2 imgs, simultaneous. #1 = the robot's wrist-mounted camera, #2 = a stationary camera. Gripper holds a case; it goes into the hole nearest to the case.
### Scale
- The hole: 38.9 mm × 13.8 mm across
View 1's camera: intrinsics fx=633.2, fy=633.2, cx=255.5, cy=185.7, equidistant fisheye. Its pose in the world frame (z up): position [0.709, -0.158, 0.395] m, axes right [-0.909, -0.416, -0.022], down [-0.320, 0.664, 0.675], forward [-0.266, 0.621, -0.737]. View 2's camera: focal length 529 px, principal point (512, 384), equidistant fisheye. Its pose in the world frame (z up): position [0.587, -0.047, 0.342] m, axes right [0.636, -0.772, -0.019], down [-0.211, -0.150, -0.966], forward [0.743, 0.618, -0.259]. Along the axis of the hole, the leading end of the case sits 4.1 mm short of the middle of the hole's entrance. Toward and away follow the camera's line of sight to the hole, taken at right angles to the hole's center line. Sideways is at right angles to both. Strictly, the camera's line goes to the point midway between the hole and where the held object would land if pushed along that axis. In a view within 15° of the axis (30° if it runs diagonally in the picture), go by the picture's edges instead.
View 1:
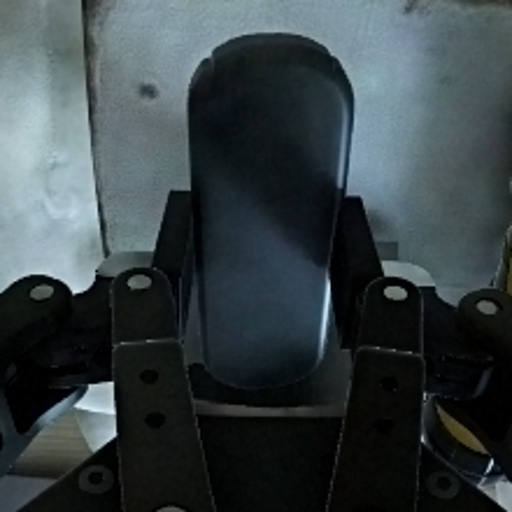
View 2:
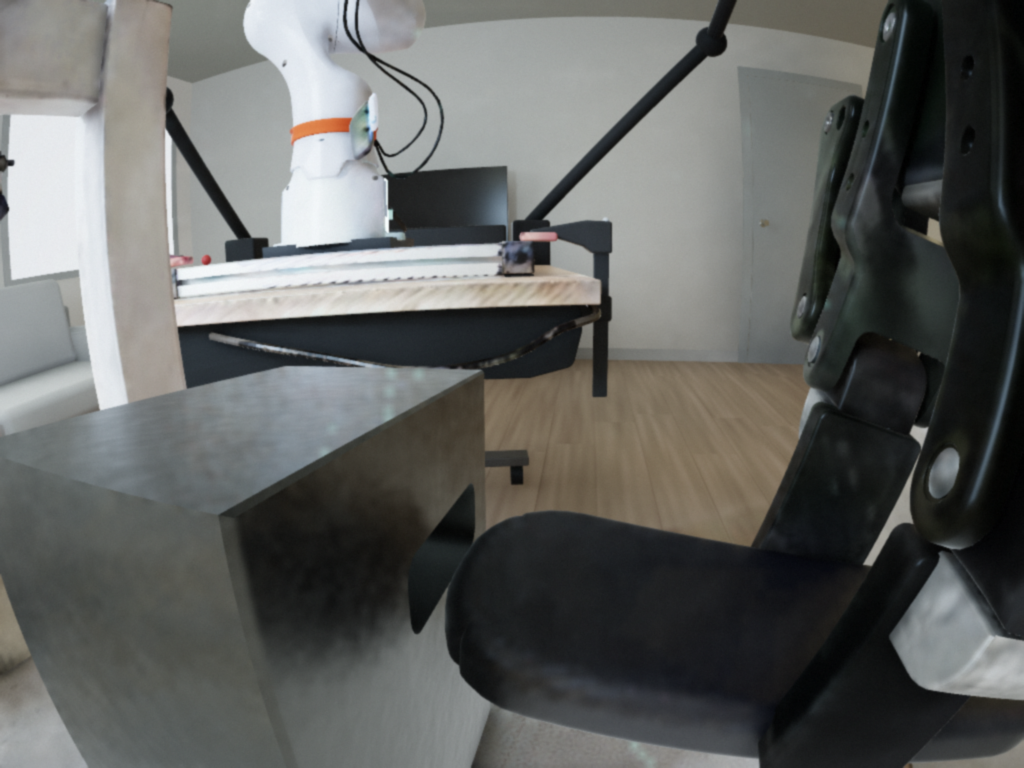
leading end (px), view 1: (262, 377)
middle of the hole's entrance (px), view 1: (238, 384)
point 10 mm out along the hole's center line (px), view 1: (235, 369)
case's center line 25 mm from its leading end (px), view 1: (264, 324)
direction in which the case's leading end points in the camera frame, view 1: [-0.02, 0.83, 0.56]
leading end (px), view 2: (458, 579)
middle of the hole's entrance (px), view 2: (448, 549)
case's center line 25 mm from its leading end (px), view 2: (611, 618)
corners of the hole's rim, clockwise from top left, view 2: (474, 477), (475, 538), (413, 644), (405, 565)
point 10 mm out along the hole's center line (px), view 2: (504, 554)
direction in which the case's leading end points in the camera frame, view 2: [-0.96, -0.19, 0.22]
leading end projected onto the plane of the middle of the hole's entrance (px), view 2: (433, 576)
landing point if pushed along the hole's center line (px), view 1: (263, 383)
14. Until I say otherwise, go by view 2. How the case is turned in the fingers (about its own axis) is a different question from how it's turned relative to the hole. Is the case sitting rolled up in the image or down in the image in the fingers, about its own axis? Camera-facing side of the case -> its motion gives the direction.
down
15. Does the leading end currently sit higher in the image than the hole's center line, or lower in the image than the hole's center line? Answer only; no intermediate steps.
lower
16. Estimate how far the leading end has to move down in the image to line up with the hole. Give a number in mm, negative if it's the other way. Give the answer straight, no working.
-5
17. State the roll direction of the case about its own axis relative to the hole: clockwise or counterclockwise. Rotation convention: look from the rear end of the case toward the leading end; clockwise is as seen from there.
counterclockwise
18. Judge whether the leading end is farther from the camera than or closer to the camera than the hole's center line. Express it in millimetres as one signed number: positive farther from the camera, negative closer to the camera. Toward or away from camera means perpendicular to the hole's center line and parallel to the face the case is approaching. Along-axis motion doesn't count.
-7
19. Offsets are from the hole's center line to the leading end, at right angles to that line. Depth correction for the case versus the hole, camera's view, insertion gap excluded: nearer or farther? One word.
farther
